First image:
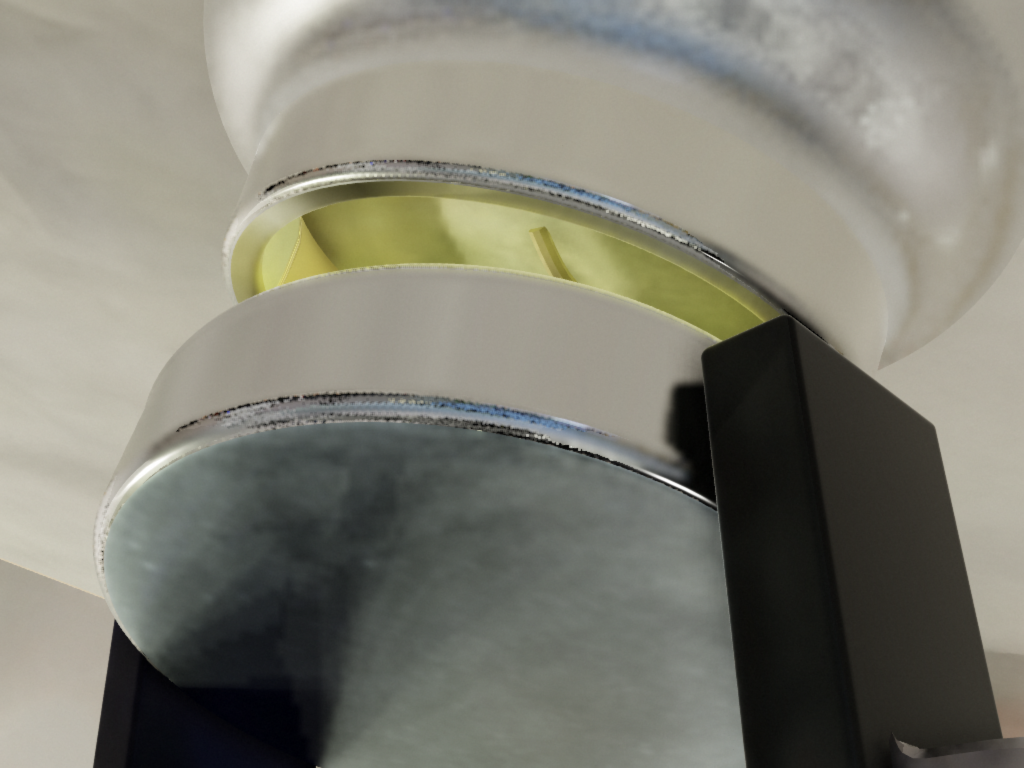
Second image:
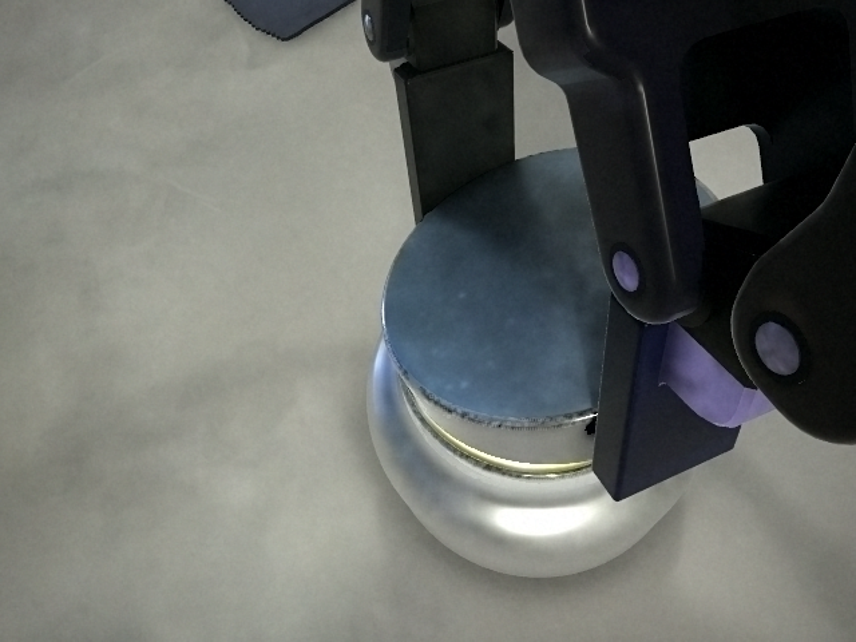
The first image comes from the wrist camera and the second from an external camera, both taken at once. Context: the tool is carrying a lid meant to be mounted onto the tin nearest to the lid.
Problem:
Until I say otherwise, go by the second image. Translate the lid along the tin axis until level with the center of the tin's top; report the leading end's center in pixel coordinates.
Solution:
(556, 340)

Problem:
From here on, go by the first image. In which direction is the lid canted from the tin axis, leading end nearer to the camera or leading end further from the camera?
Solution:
Further

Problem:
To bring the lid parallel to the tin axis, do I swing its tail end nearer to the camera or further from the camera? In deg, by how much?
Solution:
16° further

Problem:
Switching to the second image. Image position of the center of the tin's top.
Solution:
(533, 338)

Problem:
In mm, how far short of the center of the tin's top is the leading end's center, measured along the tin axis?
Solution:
13 mm

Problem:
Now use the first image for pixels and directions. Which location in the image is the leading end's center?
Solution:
(495, 526)

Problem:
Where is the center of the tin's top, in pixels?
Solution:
(528, 377)

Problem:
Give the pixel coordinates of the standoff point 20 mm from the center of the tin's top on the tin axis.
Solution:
(463, 585)

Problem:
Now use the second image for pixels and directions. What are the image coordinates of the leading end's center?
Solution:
(559, 311)

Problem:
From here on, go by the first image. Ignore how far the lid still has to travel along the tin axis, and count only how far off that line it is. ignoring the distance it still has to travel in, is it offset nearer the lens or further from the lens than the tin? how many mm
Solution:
further from the lens, 4 mm

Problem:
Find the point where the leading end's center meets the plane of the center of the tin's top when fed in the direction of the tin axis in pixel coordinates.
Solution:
(534, 401)

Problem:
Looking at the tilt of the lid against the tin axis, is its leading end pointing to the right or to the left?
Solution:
Left

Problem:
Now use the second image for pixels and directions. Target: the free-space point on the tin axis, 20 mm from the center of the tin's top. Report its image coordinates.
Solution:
(535, 291)

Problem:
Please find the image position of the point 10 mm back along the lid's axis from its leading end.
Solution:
(548, 278)

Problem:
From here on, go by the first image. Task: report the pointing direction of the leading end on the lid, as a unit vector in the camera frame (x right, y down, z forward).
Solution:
[0.16, -0.74, 0.65]

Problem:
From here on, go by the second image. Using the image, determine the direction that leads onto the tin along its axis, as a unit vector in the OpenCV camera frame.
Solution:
[0.12, 0.45, 0.88]

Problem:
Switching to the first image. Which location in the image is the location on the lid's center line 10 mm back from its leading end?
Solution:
(475, 624)
